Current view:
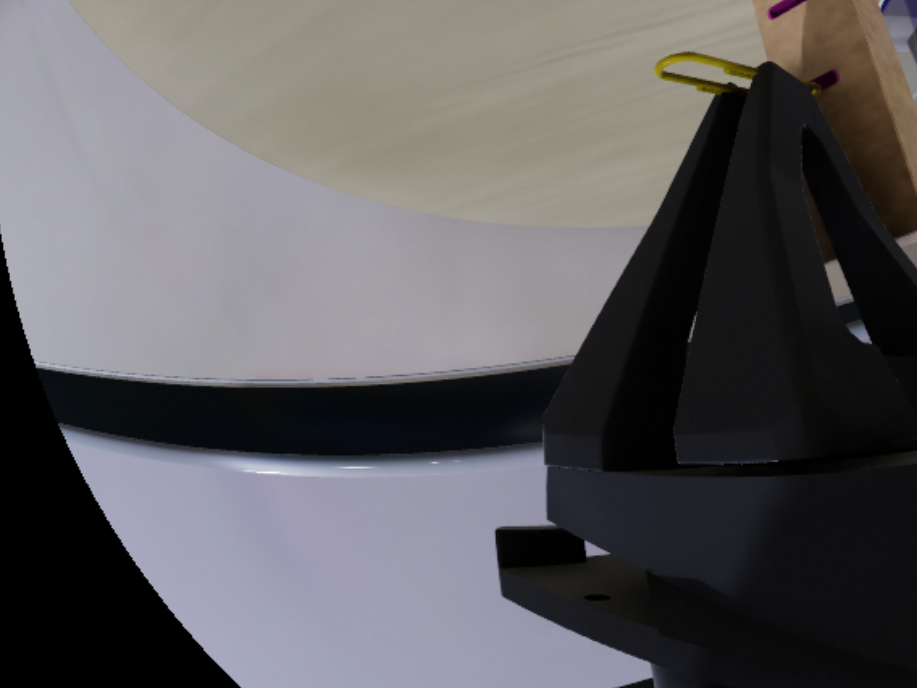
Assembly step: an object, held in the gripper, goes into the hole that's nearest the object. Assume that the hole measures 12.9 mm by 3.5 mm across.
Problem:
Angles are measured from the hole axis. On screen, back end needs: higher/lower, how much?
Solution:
Higher, 5°
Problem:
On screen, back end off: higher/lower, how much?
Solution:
Lower, 5°
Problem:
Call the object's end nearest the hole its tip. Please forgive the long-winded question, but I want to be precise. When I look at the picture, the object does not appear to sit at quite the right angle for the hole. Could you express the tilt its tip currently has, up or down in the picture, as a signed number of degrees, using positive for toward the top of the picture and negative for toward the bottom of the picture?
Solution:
+5°
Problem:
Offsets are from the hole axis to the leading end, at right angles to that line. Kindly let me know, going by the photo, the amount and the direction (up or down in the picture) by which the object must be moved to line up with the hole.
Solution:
Up, 3 mm
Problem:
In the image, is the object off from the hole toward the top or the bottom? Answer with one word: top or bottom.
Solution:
bottom
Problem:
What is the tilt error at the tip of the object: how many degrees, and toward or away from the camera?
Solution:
2° away from the camera
